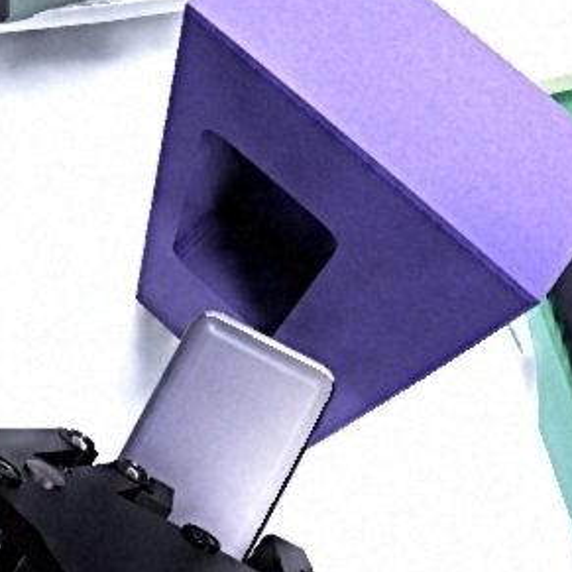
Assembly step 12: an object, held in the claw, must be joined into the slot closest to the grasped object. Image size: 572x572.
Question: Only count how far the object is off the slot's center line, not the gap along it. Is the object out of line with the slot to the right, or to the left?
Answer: right
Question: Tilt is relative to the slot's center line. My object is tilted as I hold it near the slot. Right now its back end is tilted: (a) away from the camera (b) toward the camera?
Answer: a
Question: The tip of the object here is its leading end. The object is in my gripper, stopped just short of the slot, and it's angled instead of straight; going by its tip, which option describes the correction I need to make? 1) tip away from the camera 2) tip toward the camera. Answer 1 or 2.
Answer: 1
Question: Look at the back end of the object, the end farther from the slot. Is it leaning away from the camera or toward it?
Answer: Away
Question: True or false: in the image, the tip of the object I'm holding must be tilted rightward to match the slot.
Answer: True
